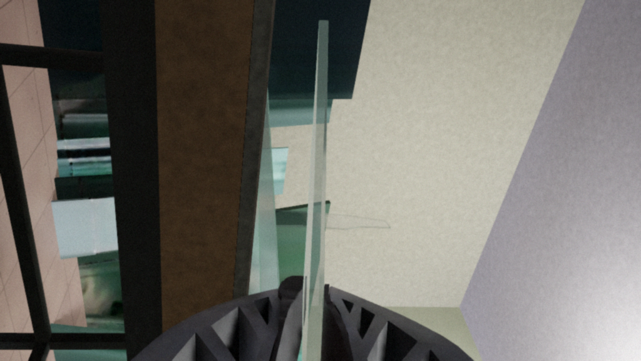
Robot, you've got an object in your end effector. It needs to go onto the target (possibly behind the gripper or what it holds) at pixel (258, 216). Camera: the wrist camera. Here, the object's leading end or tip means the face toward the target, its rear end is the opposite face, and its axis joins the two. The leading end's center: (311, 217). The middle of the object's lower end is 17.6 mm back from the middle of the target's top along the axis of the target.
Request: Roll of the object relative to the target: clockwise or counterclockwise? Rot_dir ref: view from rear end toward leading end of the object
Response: clockwise
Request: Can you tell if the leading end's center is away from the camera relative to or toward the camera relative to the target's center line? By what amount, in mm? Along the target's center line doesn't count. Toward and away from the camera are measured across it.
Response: Can't tell exactly from this view: somewhere between 32.0 mm toward and 8.0 mm toward. I'd look again from closer, or from another side.
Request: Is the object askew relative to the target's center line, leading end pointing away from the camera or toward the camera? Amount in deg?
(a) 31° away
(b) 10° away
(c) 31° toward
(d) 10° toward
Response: b
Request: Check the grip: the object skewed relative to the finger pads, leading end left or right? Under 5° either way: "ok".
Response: left
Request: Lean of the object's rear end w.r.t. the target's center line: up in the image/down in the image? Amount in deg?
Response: 0°
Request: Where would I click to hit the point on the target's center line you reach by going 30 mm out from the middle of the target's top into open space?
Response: (338, 219)
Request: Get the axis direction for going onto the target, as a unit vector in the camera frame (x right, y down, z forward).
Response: [-0.98, -0.05, -0.18]
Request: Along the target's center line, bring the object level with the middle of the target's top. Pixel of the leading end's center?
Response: (260, 214)
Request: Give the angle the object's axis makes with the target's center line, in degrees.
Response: 10°
